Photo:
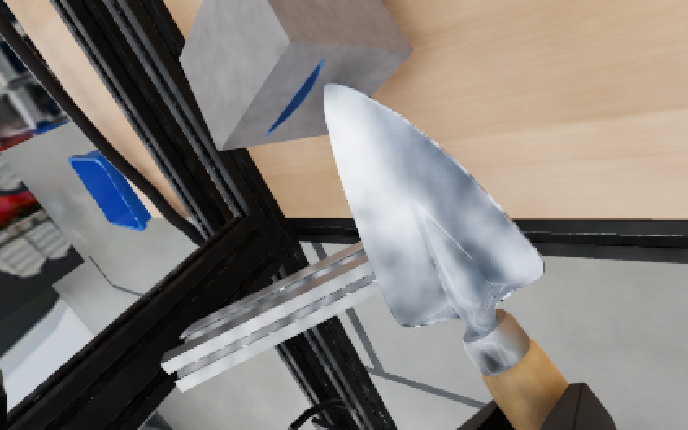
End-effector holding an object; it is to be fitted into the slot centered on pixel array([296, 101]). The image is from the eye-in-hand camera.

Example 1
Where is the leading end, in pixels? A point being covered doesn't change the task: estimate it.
(325, 84)
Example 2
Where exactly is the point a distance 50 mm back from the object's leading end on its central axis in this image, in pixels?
(425, 225)
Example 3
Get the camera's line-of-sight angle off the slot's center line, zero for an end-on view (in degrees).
63°
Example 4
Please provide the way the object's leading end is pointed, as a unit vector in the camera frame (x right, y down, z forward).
[-0.56, -0.80, 0.23]
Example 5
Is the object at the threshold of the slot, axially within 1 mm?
yes
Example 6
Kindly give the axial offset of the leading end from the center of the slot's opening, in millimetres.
0.2 mm
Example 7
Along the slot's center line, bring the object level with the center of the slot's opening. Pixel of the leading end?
(325, 84)
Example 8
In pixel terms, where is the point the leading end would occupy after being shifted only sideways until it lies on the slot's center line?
(297, 101)
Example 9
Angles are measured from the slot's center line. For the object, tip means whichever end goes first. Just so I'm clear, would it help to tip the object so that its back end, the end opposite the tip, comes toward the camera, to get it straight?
Yes
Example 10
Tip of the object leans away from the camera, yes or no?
No
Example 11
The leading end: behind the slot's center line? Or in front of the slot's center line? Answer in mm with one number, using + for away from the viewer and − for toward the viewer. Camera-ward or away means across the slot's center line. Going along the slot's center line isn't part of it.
-0.8
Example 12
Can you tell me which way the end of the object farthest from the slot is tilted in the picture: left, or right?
Right
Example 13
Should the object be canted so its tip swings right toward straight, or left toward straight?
Right
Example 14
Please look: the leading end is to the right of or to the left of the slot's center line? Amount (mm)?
right, 10.0 mm
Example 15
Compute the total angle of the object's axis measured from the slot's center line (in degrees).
7°
